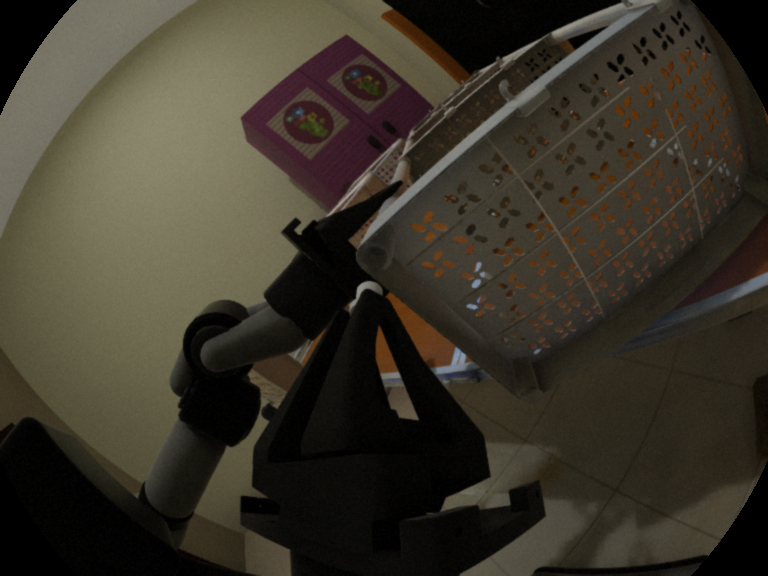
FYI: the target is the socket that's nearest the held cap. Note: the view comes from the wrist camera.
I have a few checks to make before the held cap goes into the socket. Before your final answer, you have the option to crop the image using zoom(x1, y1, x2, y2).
zoom(330, 230, 430, 330)
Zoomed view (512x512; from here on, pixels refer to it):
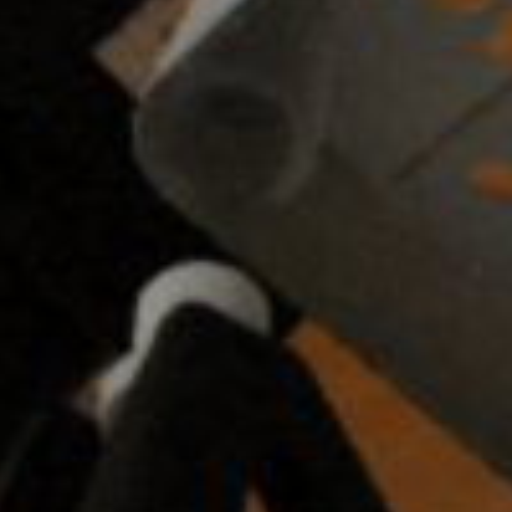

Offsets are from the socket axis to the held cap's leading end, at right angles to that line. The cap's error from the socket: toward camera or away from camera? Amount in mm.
Away from camera, 8.9 mm.

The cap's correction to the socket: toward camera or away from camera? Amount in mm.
Toward camera, 8.9 mm.

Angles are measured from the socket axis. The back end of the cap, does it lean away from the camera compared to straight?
Yes

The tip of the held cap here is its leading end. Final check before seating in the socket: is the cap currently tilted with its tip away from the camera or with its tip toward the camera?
It is tilted with its tip 10° toward the camera.

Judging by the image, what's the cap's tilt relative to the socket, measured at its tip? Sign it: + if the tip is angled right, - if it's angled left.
-10°
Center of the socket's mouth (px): (229, 143)
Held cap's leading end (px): (203, 303)
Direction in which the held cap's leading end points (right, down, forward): [-0.01, -0.74, 0.67]
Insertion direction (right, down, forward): [0.11, -0.58, 0.81]
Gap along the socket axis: 16.4 mm
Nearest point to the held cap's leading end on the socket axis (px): (205, 226)
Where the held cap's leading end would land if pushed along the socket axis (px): (226, 215)
